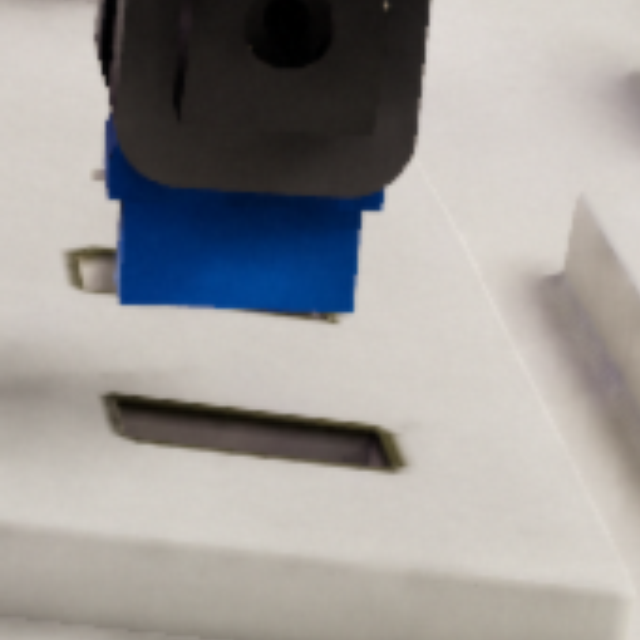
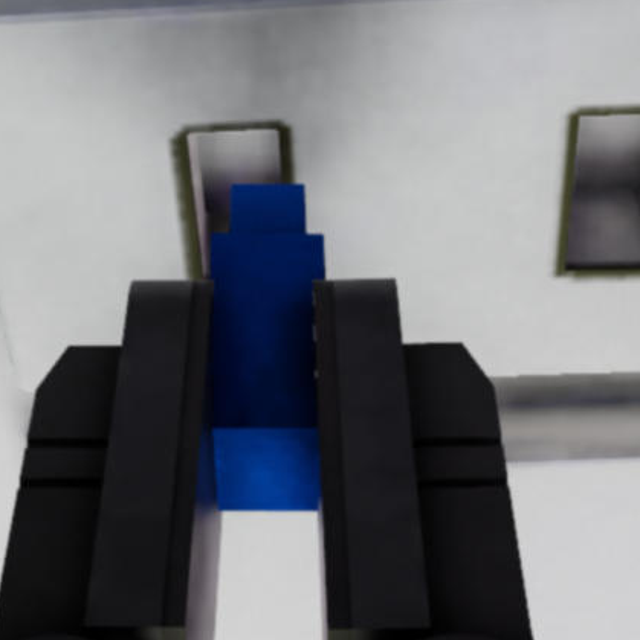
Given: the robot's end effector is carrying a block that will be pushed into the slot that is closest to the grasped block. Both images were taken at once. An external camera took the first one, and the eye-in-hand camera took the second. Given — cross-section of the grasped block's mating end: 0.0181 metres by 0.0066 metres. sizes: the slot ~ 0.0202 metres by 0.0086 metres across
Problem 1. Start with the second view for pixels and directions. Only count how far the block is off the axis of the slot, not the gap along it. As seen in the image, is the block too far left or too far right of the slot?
Too far right
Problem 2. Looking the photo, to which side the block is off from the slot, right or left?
Right
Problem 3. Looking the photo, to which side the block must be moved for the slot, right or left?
Left
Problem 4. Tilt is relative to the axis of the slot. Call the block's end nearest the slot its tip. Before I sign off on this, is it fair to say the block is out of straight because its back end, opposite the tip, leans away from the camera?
No
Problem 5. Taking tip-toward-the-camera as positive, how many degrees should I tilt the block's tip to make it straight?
5.5 degrees
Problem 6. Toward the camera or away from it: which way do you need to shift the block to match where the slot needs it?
Away
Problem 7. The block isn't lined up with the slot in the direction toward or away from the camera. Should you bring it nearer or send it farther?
Farther
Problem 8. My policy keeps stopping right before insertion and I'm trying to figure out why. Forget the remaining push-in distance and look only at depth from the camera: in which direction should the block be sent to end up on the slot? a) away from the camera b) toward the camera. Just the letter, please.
a
